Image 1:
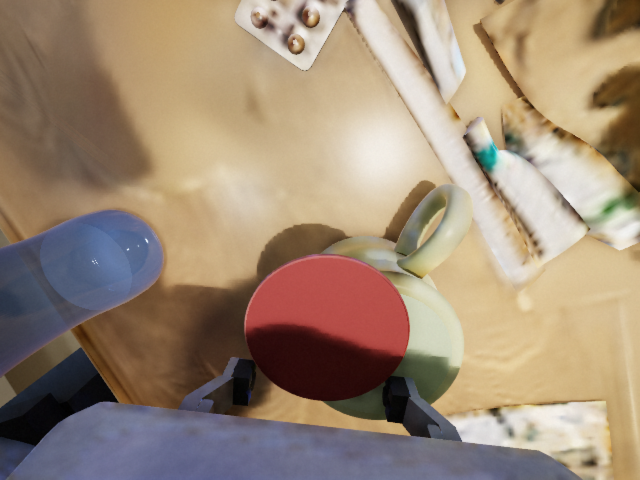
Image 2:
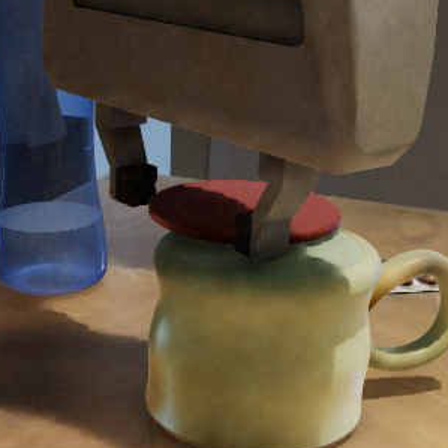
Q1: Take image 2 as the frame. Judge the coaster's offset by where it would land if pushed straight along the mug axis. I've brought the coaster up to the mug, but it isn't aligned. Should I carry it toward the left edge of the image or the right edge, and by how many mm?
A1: The right edge, 11.7 mm
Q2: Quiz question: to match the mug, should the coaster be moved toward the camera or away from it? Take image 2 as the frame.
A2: Toward it
